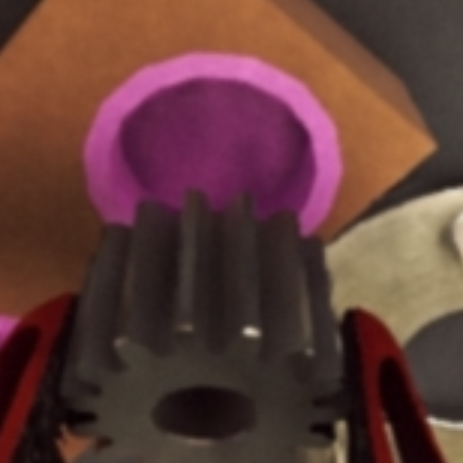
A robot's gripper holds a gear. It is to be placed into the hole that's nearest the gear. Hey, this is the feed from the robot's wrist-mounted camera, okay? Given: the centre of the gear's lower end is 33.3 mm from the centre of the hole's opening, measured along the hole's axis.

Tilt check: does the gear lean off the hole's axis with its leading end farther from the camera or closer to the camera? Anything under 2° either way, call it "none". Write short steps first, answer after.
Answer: If it were straight, the gear would be seen about 41° from end-on
It's seen about 51° from end-on
Its back end leans 51 - 41 = 10° farther from the camera, so its leading end points closer to the camera
Answer: closer
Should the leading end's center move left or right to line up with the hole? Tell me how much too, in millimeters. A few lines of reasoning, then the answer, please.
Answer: Leading end at (209, 273), hole at (212, 171)
Gap along the axis ≈ 33.3 mm
Pushed straight in, it lands at (214, 170)
Its miss has a component of 1.6 px right
Scale that way ≈ 4.51 px/mm
Offset = 1.6 / 4.51 = 0.4 mm
Answer: 0.4 mm left
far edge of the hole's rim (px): (209, 255)
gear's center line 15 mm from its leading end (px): (207, 351)
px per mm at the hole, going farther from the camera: 3.8
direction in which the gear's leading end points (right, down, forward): [-0.01, -0.56, 0.83]
